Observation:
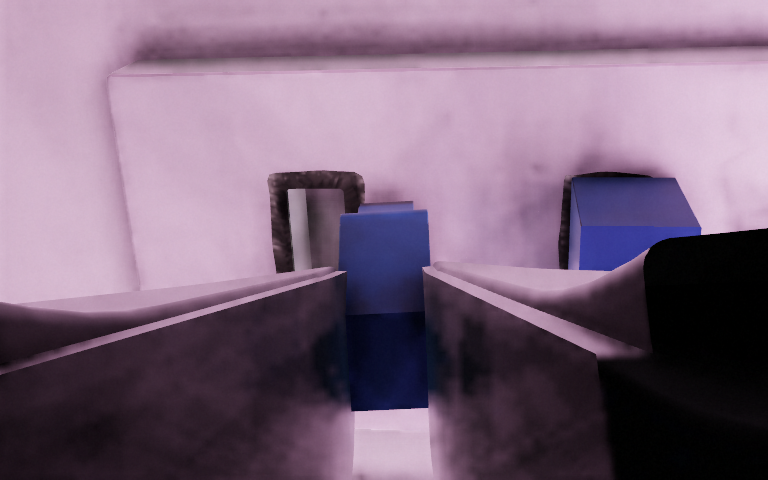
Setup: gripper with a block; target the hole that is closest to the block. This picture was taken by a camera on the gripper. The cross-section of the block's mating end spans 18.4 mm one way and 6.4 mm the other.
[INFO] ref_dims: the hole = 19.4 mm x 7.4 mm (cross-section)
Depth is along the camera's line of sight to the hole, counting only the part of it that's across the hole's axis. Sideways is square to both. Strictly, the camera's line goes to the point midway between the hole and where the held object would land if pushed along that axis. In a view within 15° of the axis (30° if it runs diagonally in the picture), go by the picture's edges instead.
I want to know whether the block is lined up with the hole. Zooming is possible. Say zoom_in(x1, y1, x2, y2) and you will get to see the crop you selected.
zoom_in(210, 40, 620, 450)
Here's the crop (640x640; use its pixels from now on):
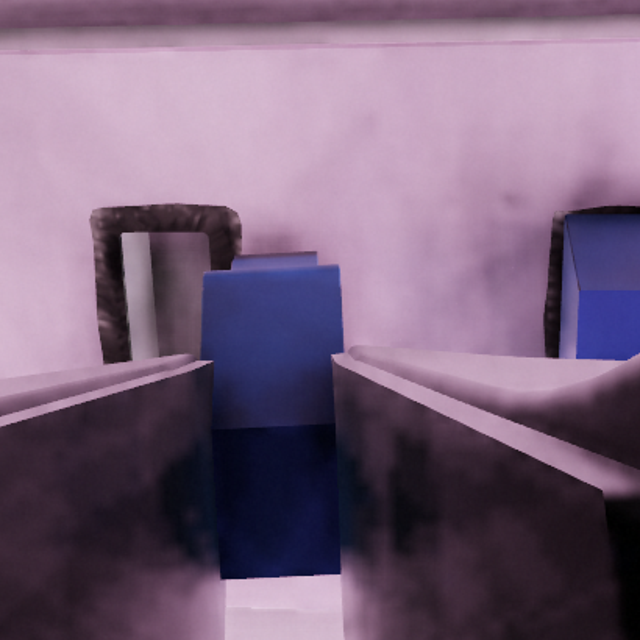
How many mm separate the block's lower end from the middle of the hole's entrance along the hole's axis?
4 mm
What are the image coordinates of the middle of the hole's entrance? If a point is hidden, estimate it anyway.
(172, 344)
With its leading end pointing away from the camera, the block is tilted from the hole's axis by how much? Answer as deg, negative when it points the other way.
9
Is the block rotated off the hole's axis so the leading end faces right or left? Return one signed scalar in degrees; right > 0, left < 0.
-4
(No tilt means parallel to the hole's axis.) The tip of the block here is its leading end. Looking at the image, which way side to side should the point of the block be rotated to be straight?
Right
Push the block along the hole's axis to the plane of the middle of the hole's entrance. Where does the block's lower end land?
(288, 347)
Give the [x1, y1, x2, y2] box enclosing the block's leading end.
[232, 250, 329, 481]
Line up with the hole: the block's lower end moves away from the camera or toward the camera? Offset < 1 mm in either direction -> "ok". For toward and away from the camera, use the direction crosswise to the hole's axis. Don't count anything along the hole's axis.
Away
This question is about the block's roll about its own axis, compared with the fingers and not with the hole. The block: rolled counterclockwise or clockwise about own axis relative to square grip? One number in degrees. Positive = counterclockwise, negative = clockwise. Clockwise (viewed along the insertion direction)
1
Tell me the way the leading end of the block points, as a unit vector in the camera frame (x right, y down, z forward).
[0.02, -0.26, 0.96]
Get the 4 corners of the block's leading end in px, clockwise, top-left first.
(232, 255), (317, 250), (329, 477), (248, 481)
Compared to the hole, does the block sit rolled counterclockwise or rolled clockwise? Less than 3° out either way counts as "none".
none
